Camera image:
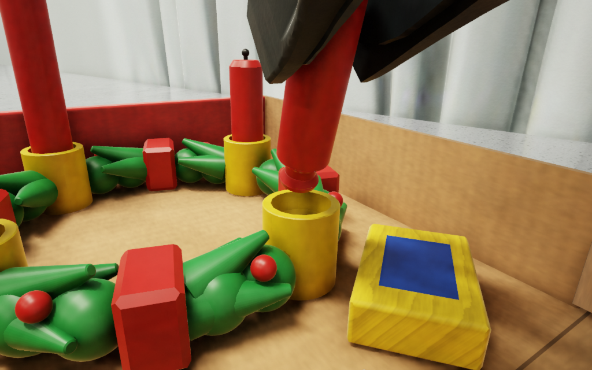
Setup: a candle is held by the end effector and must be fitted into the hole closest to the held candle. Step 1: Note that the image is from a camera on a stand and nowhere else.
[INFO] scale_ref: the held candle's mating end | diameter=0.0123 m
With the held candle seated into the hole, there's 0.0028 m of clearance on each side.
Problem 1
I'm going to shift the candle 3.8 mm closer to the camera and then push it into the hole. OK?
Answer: No. Swing the candle's top 7° left and 18° farther from the camera, pivoting on its lower end. Then make that move, and guide it straight in.
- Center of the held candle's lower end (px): (298, 182)
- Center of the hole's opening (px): (301, 202)
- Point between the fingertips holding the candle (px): (311, 45)
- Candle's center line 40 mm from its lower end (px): (321, 57)
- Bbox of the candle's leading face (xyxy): [279, 170, 317, 194]
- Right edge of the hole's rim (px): (331, 203)
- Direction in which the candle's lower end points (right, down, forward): [-0.14, 0.77, 0.62]
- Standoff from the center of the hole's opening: 5.3 mm
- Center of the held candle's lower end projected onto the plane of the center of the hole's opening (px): (297, 197)
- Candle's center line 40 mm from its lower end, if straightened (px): (301, 46)
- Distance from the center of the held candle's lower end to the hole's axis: 3.9 mm
